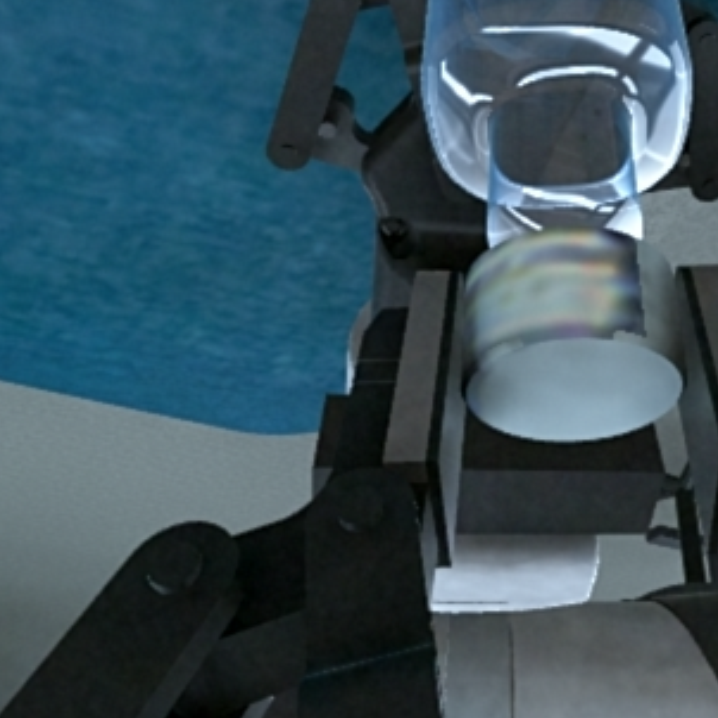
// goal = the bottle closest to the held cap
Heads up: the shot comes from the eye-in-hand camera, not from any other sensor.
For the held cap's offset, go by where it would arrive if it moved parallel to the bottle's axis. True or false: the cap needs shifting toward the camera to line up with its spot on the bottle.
True
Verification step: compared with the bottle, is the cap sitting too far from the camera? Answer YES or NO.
YES
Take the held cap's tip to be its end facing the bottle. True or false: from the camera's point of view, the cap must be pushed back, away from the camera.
False
